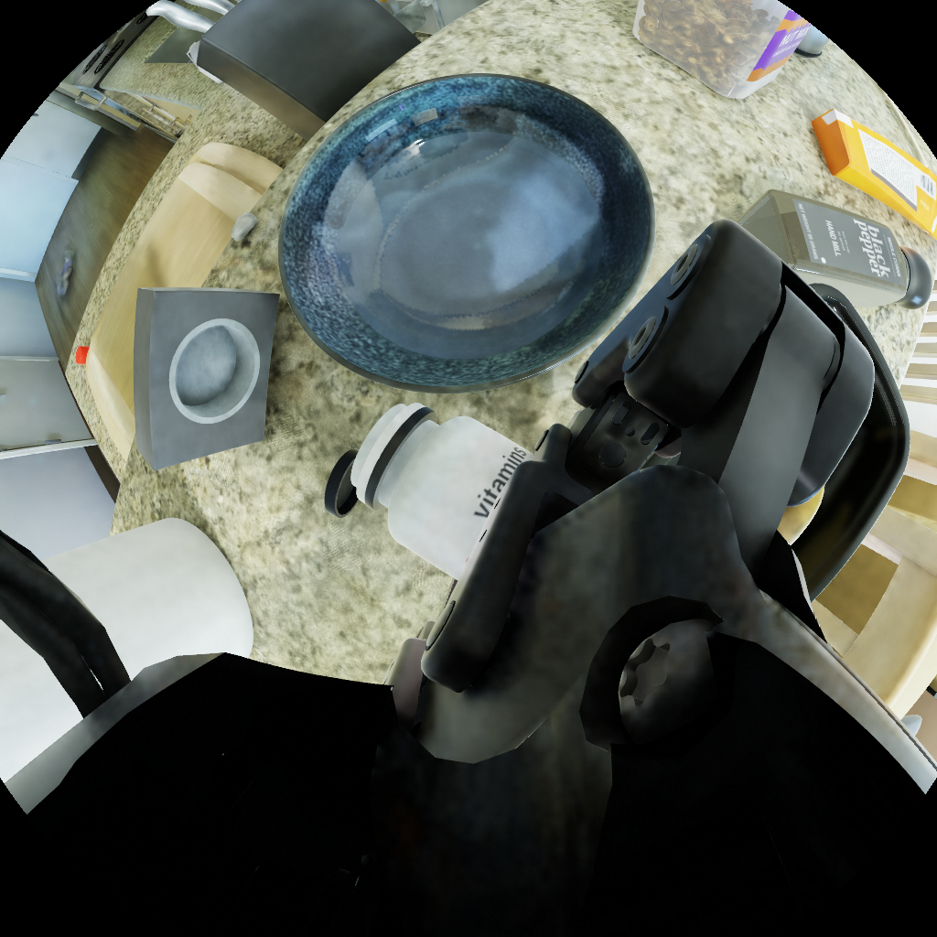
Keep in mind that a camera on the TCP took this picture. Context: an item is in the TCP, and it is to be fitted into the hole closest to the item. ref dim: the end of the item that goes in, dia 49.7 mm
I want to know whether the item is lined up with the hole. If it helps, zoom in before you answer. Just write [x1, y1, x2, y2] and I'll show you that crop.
[120, 170, 560, 610]
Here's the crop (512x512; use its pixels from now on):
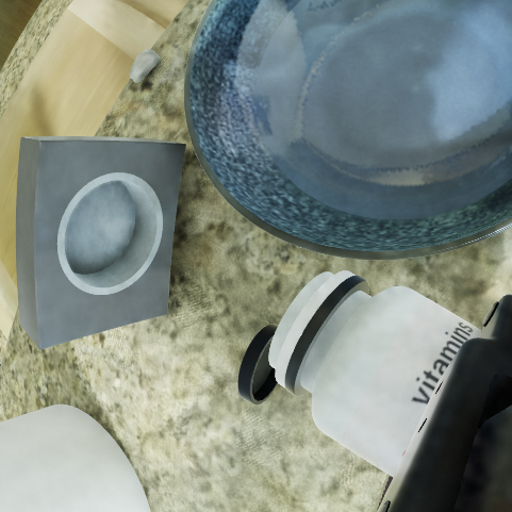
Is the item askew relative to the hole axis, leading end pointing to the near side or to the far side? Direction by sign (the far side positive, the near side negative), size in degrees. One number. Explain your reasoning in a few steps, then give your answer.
If it were straight, the item would be seen about 57° from end-on
It's seen about 72° from end-on
Its back end leans 72 - 57 = 15° to the far side, so its leading end points to the near side
=> -15
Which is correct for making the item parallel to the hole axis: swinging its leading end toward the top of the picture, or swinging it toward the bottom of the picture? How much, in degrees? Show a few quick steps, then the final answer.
Leading end at (302, 320)
30 mm back along its center line: (385, 372)
If it were straight, that would be at (385, 359)
The difference has a component of 11.4 px toward the bottom of the picture
At about 3.48 px/mm, that's 11.4 / 3.48 = 3.3 mm
Its back end leans asin(3.3 / 30) = 6° that way, so its leading end points toward the top of the picture
=> down, 6 degrees
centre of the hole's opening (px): (112, 235)
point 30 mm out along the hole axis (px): (143, 250)
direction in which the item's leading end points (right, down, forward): [-0.85, -0.52, 0.08]
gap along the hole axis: 122.0 mm
